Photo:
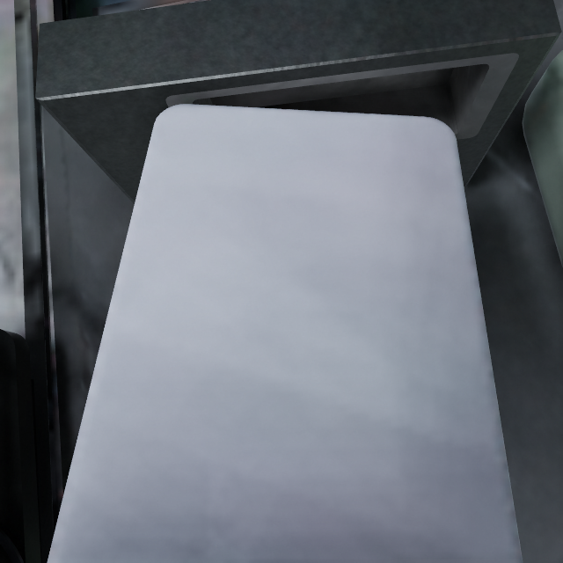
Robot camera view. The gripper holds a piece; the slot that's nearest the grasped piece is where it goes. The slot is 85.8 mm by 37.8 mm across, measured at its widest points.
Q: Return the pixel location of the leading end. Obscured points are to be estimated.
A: (302, 149)
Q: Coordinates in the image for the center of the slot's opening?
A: (336, 119)
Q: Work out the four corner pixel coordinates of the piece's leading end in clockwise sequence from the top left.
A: (170, 100), (442, 114), (412, 190), (187, 178)
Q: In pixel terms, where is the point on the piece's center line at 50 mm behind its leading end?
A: (296, 299)
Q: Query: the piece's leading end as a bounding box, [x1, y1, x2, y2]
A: [170, 100, 442, 190]
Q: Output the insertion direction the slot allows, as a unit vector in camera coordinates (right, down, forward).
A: [-0.08, -0.96, 0.26]
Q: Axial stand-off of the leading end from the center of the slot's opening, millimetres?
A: 14.8 mm
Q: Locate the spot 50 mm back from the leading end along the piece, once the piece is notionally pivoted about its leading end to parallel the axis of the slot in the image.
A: (319, 314)
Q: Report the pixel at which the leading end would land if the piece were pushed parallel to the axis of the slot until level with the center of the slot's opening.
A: (298, 105)
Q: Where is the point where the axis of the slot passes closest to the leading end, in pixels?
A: (341, 160)
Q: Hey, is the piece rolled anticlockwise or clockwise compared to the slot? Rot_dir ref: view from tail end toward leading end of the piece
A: clockwise
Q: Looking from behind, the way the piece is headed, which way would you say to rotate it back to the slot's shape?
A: Counterclockwise.
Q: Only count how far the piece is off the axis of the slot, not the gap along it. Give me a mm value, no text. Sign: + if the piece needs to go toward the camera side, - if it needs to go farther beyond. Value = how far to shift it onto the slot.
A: -10.3
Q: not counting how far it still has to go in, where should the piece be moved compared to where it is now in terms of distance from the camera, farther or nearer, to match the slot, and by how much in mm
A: farther, 10.3 mm
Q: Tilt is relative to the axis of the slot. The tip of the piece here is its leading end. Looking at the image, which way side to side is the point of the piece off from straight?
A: Right
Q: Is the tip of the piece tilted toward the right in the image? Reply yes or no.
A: yes
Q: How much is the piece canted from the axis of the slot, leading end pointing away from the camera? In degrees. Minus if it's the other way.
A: 15
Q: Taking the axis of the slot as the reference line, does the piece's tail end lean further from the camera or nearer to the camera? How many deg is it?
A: nearer, 15°
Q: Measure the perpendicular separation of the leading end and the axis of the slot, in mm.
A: 15.4 mm
